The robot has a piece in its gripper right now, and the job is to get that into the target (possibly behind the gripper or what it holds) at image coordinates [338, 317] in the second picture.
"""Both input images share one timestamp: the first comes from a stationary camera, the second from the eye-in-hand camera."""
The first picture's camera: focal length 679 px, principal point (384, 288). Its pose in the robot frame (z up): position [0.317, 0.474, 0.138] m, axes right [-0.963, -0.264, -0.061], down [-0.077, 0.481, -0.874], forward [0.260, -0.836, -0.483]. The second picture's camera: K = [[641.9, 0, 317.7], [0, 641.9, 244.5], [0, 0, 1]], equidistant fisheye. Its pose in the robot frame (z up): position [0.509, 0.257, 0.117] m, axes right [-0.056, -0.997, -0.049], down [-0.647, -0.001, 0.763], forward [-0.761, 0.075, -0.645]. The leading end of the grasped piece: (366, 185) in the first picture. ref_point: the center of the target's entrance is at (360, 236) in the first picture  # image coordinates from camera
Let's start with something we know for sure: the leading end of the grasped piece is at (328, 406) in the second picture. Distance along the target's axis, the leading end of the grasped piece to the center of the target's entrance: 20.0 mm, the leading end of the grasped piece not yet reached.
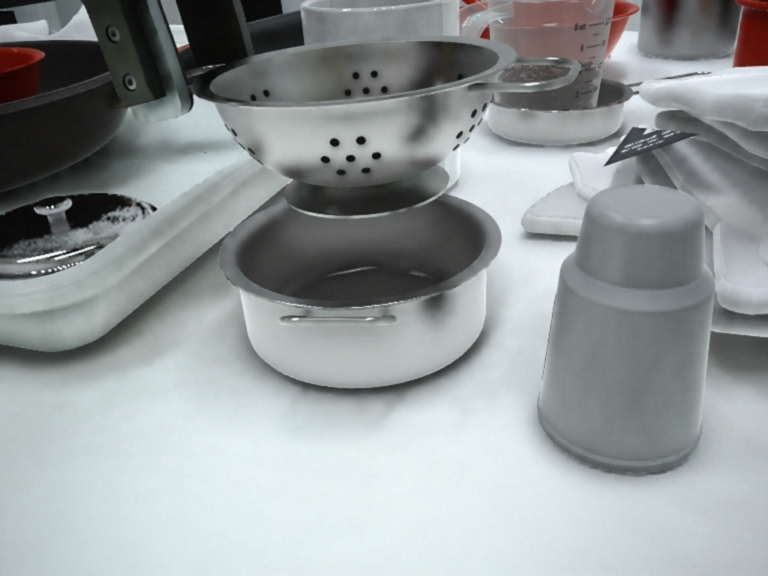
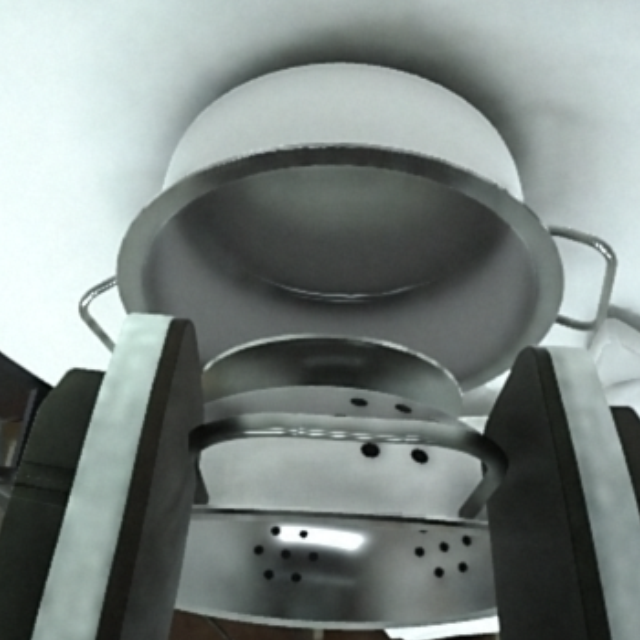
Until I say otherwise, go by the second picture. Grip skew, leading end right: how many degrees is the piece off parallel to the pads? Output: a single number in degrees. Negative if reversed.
0
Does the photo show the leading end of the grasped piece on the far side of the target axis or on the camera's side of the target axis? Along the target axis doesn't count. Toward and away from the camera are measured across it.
far side
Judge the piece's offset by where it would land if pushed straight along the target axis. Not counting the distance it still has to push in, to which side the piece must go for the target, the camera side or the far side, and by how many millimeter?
To the camera side, 4.6 mm.
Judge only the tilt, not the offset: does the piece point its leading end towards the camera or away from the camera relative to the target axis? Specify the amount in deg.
1 degree away
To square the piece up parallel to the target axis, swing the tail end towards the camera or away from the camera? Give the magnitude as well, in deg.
1 degree away
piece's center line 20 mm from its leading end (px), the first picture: (360, 127)
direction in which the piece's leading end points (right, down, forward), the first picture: [0.08, 0.88, 0.48]
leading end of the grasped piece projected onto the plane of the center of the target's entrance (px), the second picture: (331, 328)
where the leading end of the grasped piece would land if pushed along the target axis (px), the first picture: (370, 239)
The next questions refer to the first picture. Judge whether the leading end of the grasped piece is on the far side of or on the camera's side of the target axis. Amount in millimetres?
3.0 mm to the camera's side
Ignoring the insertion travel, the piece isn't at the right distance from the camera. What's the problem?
It's too close to the camera.
